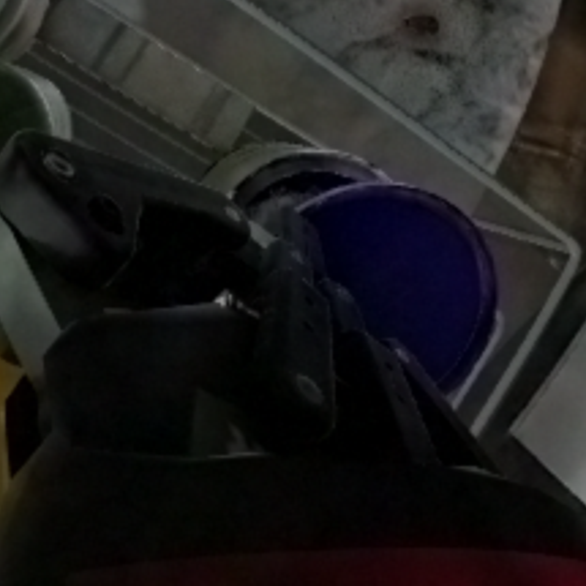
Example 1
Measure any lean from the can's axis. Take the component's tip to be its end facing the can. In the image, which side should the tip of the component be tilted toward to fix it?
Left
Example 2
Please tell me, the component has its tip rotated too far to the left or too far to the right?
Too far to the right.
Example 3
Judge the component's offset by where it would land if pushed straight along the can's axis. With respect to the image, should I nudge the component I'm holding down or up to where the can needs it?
up
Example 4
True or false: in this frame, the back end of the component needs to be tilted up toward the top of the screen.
True
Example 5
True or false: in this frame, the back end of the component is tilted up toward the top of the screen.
False
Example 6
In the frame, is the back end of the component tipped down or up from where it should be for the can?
down
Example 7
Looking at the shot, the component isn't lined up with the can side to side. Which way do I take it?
Left
